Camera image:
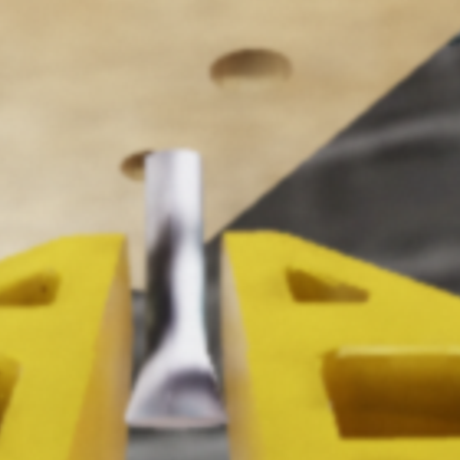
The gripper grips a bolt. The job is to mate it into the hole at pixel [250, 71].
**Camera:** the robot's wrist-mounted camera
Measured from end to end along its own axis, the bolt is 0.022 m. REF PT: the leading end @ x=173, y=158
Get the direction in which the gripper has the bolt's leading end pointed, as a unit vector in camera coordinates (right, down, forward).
[-0.01, -0.89, 0.45]
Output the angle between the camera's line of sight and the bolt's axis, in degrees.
72 deg
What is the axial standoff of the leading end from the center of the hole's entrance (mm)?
7.6 mm
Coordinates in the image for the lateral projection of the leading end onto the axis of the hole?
x=256, y=146
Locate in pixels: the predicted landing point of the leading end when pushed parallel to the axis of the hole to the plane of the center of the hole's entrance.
x=171, y=83
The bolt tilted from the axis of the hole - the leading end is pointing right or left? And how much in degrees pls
right, 1 deg
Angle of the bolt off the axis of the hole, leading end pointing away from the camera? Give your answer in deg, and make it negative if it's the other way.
-8
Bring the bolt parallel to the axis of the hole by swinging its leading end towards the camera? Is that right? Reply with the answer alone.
no
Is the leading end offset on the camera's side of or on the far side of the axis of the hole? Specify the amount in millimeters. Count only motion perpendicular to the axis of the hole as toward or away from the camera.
far side, 1.7 mm
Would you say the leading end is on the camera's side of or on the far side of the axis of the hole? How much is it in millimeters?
far side, 1.7 mm
